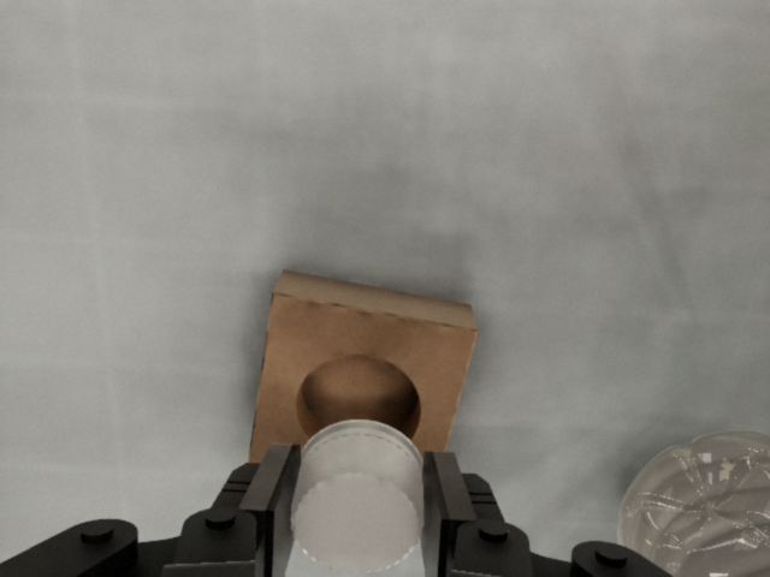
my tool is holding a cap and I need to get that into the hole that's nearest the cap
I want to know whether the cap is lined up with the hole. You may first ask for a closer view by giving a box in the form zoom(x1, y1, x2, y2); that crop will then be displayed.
zoom(230, 277, 530, 577)
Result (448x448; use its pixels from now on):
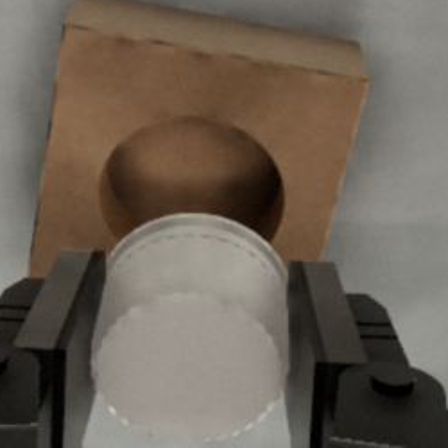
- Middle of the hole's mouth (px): (191, 198)
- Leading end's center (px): (195, 298)
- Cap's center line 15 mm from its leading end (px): (191, 356)
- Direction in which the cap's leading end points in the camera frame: [0.01, -0.30, 0.96]
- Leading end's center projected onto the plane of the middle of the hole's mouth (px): (201, 218)
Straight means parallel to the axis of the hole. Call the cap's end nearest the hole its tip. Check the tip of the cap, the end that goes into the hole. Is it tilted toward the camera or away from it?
Away from it
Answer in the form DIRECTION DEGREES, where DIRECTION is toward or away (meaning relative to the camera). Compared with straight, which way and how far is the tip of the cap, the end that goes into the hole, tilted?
away 3
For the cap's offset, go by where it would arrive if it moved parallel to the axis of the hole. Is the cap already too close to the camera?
No
